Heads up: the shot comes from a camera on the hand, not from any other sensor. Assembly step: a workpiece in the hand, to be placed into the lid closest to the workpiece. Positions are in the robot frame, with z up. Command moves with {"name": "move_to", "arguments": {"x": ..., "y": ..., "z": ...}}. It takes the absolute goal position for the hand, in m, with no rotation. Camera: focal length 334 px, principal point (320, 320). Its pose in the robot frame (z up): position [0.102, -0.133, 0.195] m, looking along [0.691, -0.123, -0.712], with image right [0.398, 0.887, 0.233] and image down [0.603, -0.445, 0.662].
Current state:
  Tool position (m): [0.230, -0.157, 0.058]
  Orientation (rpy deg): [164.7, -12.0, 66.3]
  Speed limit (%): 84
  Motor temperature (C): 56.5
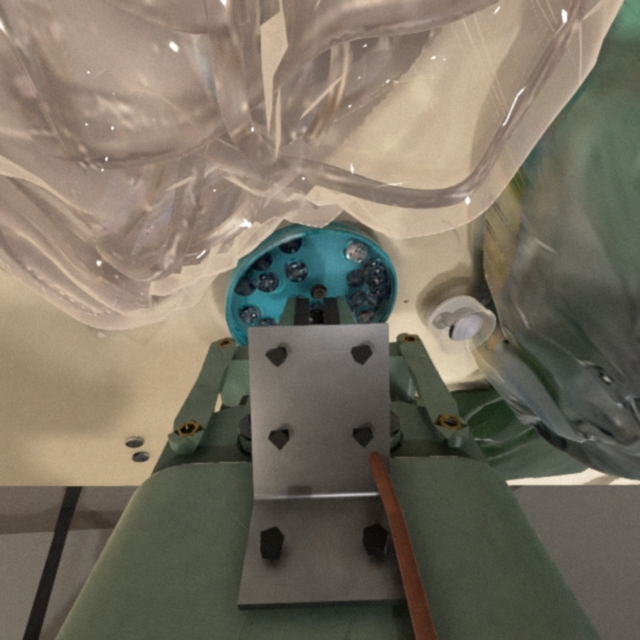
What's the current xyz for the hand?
[0.230, -0.157, 0.058]
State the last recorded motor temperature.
56.5 C
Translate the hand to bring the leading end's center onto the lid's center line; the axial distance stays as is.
{"name": "move_to", "arguments": {"x": 0.230, "y": -0.156, "z": 0.058}}
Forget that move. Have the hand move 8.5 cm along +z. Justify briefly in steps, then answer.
Now at [0.230, -0.157, 0.058]
Move by [0.000, 0.000, 0.085]
x: 0.230 + 0.000 = 0.230
y: -0.157 + 0.000 = -0.157
z: 0.058 + 0.085 = 0.143
Answer: {"name": "move_to", "arguments": {"x": 0.230, "y": -0.157, "z": 0.143}}
